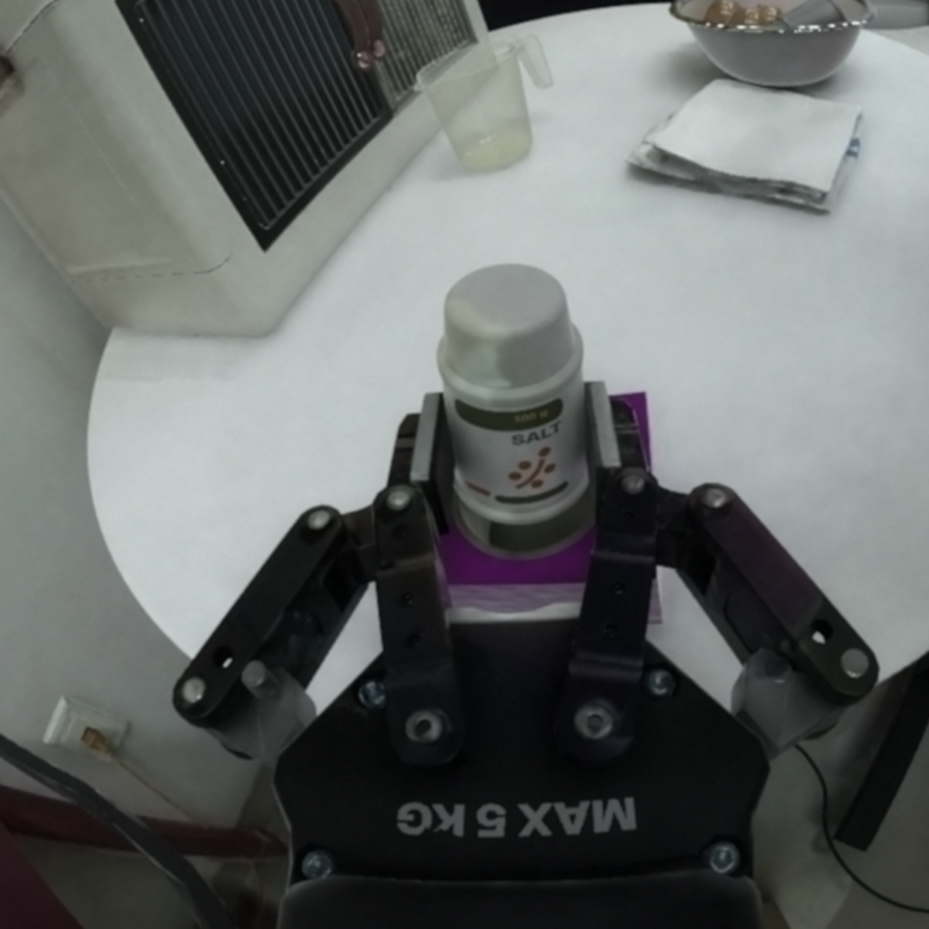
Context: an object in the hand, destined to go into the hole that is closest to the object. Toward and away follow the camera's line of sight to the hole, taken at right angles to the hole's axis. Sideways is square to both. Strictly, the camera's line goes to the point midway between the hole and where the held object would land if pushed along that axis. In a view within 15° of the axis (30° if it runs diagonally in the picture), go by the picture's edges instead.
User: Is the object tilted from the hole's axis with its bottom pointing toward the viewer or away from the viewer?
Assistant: toward
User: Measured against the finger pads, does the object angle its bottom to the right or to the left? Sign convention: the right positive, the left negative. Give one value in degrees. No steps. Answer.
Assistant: -1
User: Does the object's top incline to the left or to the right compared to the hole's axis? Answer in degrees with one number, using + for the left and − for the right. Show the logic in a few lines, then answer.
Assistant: Bottom at (521, 467)
50 mm back along its center line: (510, 346)
If it were straight, that would be at (472, 365)
The difference has a component of 41.8 px to the right
At about 3.9 px/mm, that's 41.8 / 3.9 = 10.7 mm
Its top leans asin(10.7 / 50) = 12° that way, so its bottom points to the left
Final answer: -12
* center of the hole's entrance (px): (528, 483)
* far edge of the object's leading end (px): (498, 420)
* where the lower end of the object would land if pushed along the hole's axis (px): (528, 482)
